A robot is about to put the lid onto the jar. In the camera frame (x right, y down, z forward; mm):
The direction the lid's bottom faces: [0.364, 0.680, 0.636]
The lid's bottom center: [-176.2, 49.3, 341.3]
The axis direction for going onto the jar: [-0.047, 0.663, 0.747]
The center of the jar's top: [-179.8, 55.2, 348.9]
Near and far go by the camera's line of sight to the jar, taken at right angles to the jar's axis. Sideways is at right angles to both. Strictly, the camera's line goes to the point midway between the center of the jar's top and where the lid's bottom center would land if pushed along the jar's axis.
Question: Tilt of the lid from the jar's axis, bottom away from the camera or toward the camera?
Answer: Toward
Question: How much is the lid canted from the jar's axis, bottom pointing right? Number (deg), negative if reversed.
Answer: +14.6
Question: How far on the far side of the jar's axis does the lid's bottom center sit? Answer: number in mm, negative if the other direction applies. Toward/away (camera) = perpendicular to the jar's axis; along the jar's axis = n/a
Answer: -2.5
